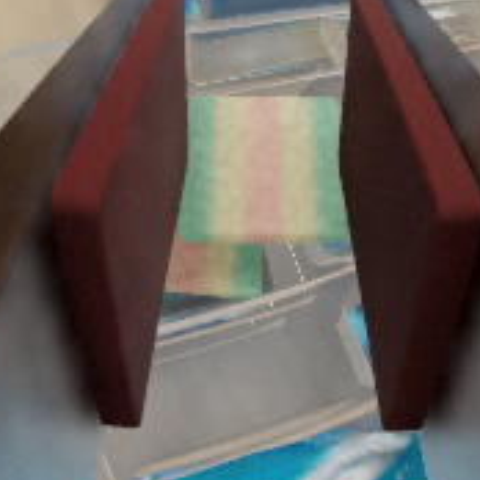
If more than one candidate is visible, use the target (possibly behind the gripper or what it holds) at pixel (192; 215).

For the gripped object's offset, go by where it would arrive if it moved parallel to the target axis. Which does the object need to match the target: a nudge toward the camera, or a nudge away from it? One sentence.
It needs a nudge toward the camera.

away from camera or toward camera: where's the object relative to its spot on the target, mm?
away from camera, 5.2 mm

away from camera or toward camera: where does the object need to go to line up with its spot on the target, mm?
toward camera, 5.2 mm

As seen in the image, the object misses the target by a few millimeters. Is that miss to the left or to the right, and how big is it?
To the right, 6.3 mm

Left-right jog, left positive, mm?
6.3 mm

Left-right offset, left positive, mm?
-6.3 mm

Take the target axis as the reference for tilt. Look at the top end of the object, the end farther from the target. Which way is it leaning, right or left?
Left

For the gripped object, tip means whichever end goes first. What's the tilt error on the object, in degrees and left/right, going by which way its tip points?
13.0° right

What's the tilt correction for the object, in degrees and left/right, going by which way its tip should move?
13.0° left
